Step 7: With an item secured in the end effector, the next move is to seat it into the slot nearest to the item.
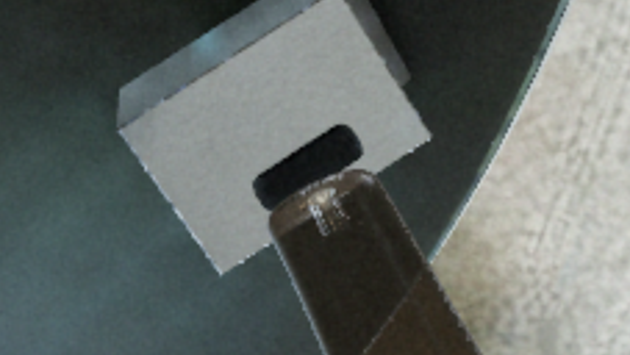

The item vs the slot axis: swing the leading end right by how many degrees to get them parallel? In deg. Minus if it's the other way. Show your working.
Leading end at (317, 195)
50 mm back along its center line: (368, 291)
If it were straight, that would be at (356, 268)
The difference has a component of 11.8 px right
At about 6.26 px/mm, that's 11.8 / 6.26 = 1.9 mm
Its rear end leans asin(1.9 / 50) = 2° that way, so its leading end points left
So: +2
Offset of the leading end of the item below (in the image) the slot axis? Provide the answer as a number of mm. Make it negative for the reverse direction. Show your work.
Leading end at (317, 195), slot at (307, 167)
Gap along the axis ≈ 31.8 mm
Pushed straight in, it lands at (299, 160)
Its miss has a component of 7.9 px up in the image
Scale that way ≈ 4.56 px/mm
Offset = 7.9 / 4.56 = 1.7 mm
So: -1.7
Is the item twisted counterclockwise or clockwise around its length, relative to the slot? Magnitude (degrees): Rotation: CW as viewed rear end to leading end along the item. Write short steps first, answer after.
Across its leading end, its midline runs from (285, 210) to (349, 179)
Matched to the slot, that would run from (287, 214) to (347, 175)
So it's rolled about 7° clockwise
So: clockwise, 7°
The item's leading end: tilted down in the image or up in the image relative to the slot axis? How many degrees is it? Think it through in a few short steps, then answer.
Leading end at (317, 195)
50 mm back along its center line: (368, 291)
If it were straight, that would be at (356, 268)
The difference has a component of 23.9 px down in the image
At about 6.05 px/mm, that's 23.9 / 6.05 = 4.0 mm
Its rear end leans asin(4.0 / 50) = 5° that way, so its leading end points up in the image
So: up, 5°
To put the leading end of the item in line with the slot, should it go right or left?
right
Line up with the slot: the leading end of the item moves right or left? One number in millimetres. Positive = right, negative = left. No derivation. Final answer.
+1.8
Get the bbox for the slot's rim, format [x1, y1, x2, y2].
[246, 118, 368, 217]
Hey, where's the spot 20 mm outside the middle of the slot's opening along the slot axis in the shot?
(319, 189)
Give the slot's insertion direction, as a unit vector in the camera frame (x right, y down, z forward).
[-0.21, -0.21, 0.95]
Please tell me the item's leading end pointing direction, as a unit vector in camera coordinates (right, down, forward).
[-0.25, -0.28, 0.93]
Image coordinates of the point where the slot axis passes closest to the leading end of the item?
(327, 203)
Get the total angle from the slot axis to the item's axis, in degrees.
5°
